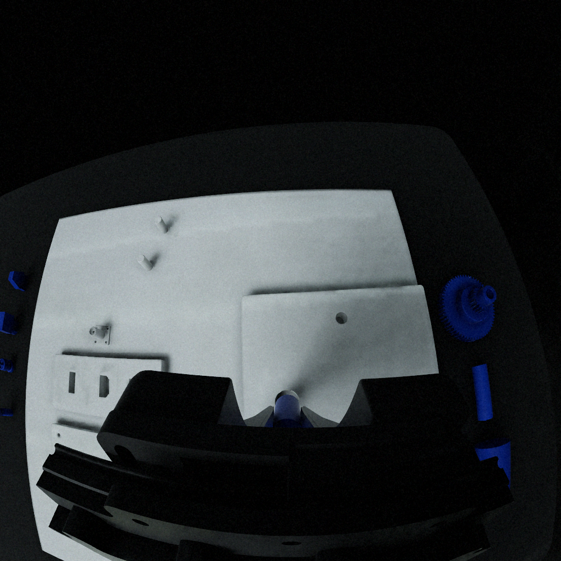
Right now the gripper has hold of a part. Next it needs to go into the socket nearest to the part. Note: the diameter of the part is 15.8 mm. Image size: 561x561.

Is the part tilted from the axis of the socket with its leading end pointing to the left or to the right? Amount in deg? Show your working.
Leading end at x=287, y=405
30 mm back along its center line: x=287, y=420
If it were straight, that would be at x=288, y=407
The difference has a component of 1.0 px to the left
At about 1.79 px/mm, that's 1.0 / 1.79 = 0.6 mm
Its tail end leans asin(0.6 / 30) = 1° that way, so its leading end points to the right
So: 1° right
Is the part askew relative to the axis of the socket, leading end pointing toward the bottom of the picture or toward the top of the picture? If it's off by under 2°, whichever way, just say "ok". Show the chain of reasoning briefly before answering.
Leading end at x=287, y=405
30 mm back along its center line: x=287, y=420
If it were straight, that would be at x=288, y=407
The difference has a component of 13.1 px toward the bottom of the picture
At about 1.73 px/mm, that's 13.1 / 1.73 = 7.6 mm
Its tail end leans asin(7.6 / 30) = 15° that way, so its leading end points toward the top of the picture
So: up
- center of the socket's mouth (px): x=287, y=401
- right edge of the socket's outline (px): x=299, y=401
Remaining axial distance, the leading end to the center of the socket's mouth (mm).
Can't tell exactly from nearly end-on: probably 0 to 15 mm. A side view would help.
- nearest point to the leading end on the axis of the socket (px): x=287, y=402
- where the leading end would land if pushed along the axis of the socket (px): x=287, y=405
